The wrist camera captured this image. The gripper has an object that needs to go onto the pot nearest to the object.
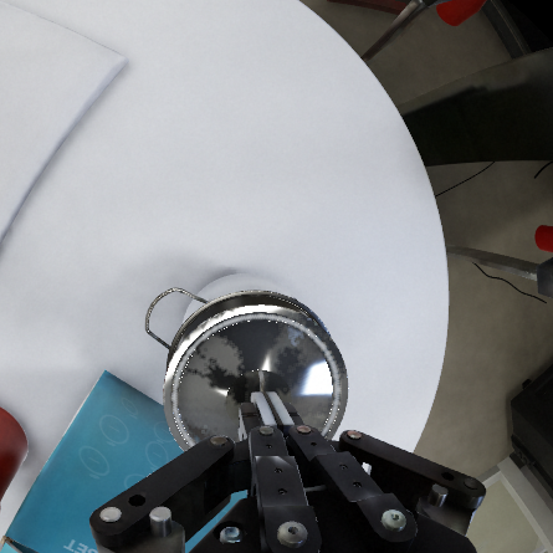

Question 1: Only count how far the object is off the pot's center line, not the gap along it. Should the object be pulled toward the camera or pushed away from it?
pulled
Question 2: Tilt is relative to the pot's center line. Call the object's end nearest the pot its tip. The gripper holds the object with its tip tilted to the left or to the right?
The tip is tilted to the left.
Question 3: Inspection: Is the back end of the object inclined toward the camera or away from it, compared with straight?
The back end is inclined 9° toward the camera.
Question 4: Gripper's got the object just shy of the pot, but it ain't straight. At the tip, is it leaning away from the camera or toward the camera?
Away
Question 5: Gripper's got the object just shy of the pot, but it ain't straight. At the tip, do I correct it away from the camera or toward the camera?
Toward
